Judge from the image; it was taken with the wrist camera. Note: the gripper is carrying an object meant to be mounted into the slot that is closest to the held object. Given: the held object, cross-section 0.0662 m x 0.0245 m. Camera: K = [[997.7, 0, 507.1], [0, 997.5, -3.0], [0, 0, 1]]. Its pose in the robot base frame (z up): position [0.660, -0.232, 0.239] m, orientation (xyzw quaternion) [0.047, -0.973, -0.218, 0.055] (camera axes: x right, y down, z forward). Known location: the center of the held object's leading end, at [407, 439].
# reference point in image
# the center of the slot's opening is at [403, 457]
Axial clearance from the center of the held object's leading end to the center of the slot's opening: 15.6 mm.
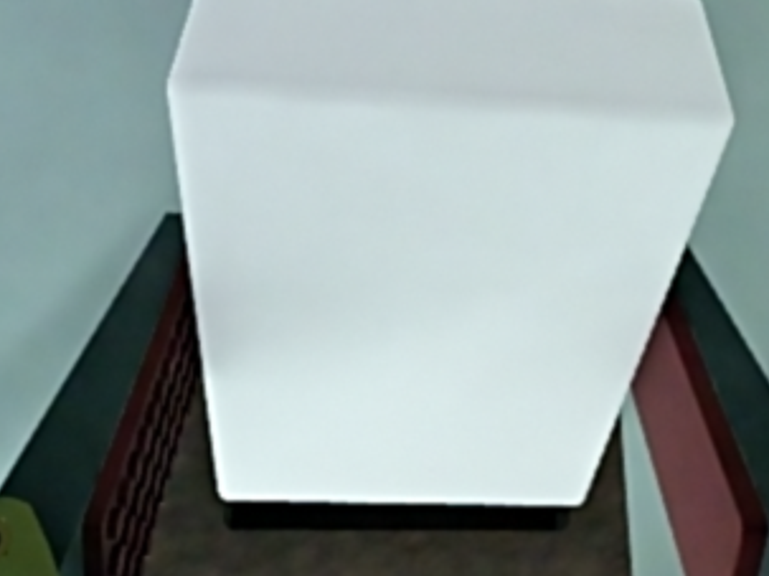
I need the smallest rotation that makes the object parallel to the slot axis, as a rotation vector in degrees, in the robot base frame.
[-15, 0, 0]
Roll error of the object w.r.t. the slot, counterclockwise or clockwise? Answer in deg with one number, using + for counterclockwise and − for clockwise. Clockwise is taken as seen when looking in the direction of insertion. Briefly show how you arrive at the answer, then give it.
Across its leading end, its midline runs from [230, 435] to [577, 443]
Matched to the slot, that would run from [229, 437] to [577, 441]
So it's rolled about 1° clockwise
So: -1
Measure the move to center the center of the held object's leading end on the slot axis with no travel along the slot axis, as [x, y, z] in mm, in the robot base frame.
[-0.1, 0.2, 0.4]
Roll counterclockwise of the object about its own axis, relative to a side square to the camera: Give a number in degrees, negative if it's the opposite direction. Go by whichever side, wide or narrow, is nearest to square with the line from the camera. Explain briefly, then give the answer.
Across its leading end, its midline runs from [230, 435] to [577, 443]
Square to the camera, that would run from [233, 420] to [578, 458]
So it's rolled about 5° counterclockwise
So: 5
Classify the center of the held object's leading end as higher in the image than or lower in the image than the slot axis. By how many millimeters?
Higher, 0.4 mm
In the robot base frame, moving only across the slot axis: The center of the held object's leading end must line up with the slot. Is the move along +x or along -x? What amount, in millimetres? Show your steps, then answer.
Move right ≈ 0.1 mm, along [-1.00, 0.01, 0.01]
Move toward the bottom of the picture ≈ 0.4 mm, along [0.02, 0.50, 0.86]
x: 0.1 × -1.0 + 0.4 × 0.02 = -0.1 mm
So: -x, 0.1 mm
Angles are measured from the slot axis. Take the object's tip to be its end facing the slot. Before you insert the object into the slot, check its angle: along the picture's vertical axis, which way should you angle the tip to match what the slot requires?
Up
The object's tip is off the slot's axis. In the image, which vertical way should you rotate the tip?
Up
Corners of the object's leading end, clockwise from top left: [240, 374], [572, 384], [583, 508], [218, 502]
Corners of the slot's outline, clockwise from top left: [240, 386], [564, 393], [570, 530], [221, 529]
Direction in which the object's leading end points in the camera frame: [-0.13, 0.76, 0.64]
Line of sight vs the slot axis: 10 degrees
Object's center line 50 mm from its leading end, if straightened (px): [427, 372]
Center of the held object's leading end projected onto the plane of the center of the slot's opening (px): [402, 455]
